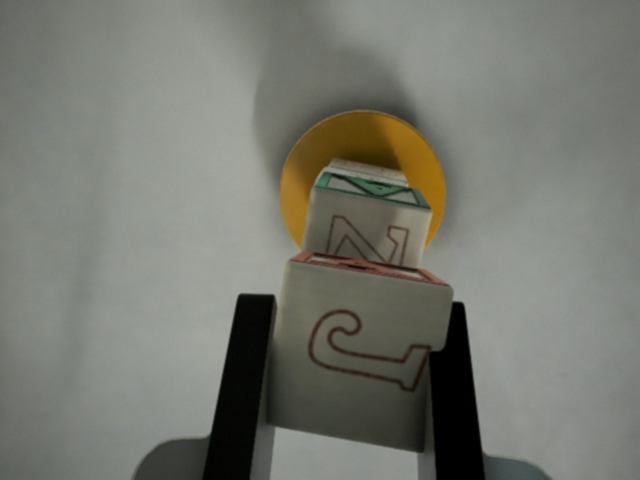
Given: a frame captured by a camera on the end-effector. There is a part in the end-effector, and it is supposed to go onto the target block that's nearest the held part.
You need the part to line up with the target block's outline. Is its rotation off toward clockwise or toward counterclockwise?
It's off toward counterclockwise.
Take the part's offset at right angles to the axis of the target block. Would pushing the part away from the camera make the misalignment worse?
Yes
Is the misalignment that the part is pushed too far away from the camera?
Yes
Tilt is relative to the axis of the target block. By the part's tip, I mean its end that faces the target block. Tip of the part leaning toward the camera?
No
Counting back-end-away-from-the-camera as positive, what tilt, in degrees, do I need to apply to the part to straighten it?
13 degrees
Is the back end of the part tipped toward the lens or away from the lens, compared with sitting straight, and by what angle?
Toward the lens, 13°
